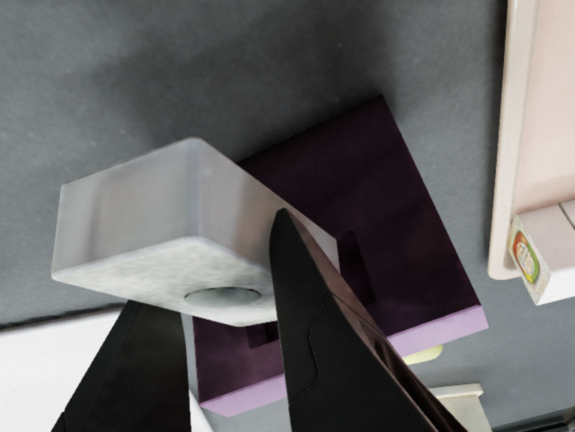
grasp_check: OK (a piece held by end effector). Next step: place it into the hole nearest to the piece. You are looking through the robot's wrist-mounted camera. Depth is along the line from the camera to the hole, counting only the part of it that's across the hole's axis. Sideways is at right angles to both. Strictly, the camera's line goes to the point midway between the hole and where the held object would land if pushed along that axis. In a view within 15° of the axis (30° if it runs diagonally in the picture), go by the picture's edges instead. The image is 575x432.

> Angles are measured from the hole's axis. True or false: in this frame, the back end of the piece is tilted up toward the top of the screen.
False

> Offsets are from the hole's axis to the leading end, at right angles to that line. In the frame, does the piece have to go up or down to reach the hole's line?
It has to go up in the frame.

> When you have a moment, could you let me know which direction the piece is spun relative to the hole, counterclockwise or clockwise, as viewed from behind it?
Clockwise

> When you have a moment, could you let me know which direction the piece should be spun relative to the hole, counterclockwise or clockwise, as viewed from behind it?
Counterclockwise

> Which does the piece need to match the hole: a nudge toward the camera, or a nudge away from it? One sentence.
It needs a nudge toward the camera.

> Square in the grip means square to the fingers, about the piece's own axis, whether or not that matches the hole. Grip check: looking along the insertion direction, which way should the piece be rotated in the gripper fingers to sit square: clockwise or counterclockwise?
Counterclockwise

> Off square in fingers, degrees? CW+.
+13°
